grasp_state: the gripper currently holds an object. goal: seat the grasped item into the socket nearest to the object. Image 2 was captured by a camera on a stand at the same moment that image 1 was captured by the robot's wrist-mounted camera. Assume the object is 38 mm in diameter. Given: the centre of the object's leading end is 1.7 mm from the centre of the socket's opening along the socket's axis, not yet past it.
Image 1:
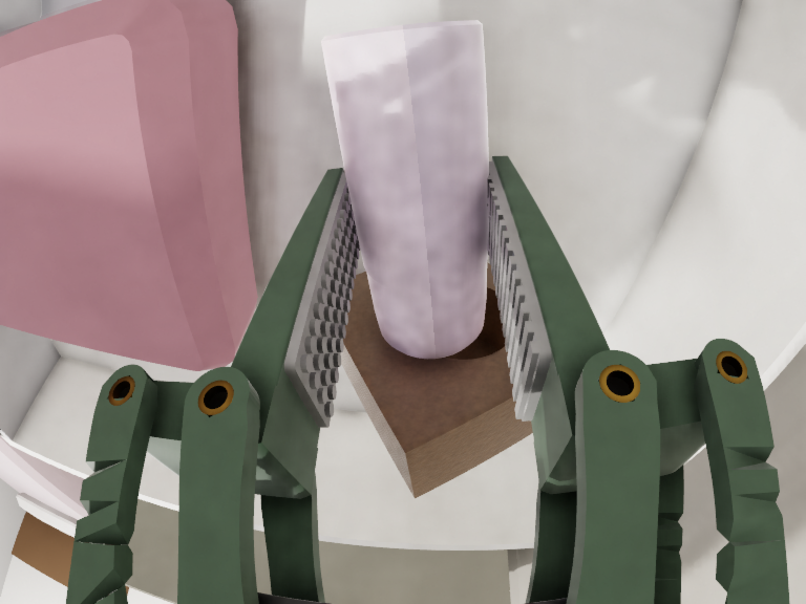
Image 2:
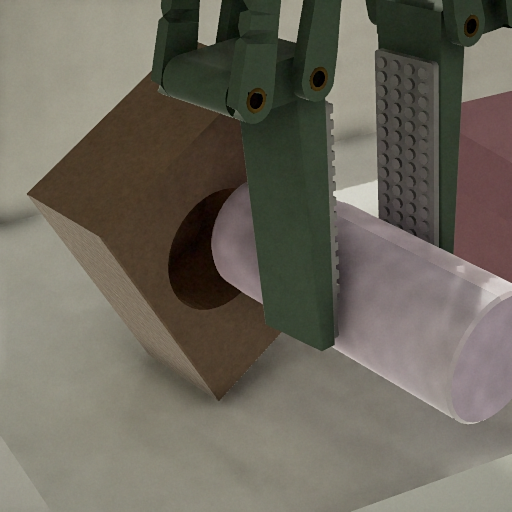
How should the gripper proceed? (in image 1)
Move the object 11.3 mm to the right and 4.7 mm away from the viewer. Then slide it straight in.
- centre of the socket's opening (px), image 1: (463, 317)
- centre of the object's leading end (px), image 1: (432, 324)
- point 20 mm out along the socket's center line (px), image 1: (464, 273)
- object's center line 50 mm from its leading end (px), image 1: (419, 191)
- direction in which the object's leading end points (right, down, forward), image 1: [0.11, 0.77, 0.63]
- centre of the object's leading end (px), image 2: (251, 226)
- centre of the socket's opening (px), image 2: (219, 249)
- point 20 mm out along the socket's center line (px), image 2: (263, 273)
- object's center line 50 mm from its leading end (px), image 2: (370, 290)
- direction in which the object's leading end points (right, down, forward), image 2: [-0.67, -0.37, 0.65]
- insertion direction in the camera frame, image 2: [-0.65, -0.35, 0.67]
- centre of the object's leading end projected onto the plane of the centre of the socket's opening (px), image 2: (248, 224)
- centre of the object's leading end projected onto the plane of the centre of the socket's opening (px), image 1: (432, 328)
